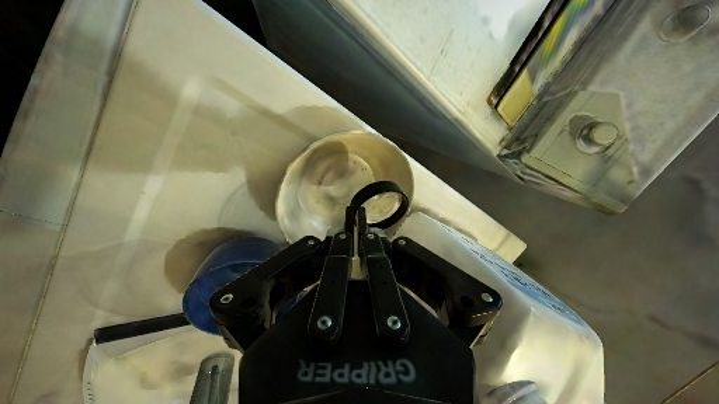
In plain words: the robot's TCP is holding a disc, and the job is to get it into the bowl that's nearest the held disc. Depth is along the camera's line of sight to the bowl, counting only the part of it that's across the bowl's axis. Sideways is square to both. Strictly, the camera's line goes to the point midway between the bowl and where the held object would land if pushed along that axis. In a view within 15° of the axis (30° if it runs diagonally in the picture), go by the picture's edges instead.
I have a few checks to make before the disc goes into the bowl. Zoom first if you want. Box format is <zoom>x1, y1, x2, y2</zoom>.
<zoom>170, 0, 500, 330</zoom>
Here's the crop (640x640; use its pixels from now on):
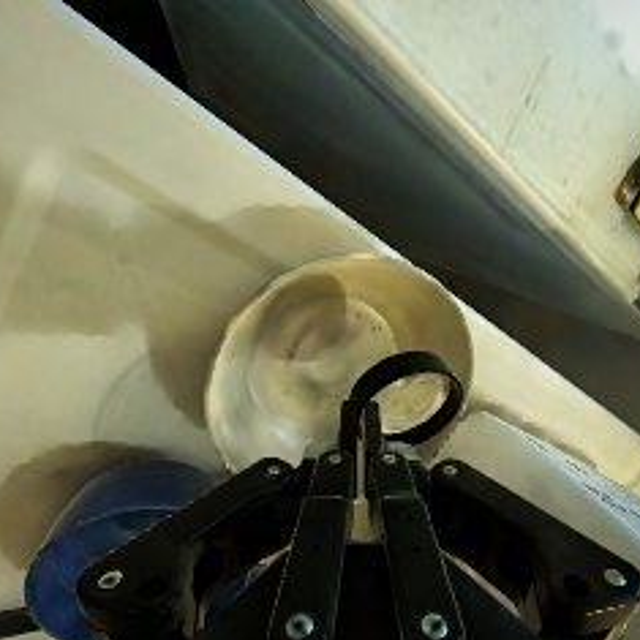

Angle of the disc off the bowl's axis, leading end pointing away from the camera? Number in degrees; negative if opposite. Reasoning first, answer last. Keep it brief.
Leading end at (399, 393)
10 mm back along its center line: (408, 409)
If it were straight, that would be at (409, 403)
The difference has a component of 4.6 px further from the camera
At about 1.83 px/mm, that's 4.6 / 1.83 = 2.5 mm
Its tail end leans asin(2.5 / 10) = 14° that way, so its leading end points nearer to the camera
Answer: -14

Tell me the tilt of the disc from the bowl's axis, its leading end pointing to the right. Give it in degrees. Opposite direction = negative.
10
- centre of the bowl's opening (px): (353, 398)
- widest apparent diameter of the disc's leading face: 110 px
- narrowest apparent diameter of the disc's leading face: 71 px
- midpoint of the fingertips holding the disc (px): (360, 419)
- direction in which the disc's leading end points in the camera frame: [-0.30, -0.68, 0.67]
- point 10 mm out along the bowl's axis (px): (359, 407)
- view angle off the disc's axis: 50°

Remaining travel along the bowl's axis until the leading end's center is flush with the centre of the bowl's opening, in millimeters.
Hard to tell at this size: roughly 17 to 39 mm. A closer look would help.
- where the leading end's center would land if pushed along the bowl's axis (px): (380, 371)
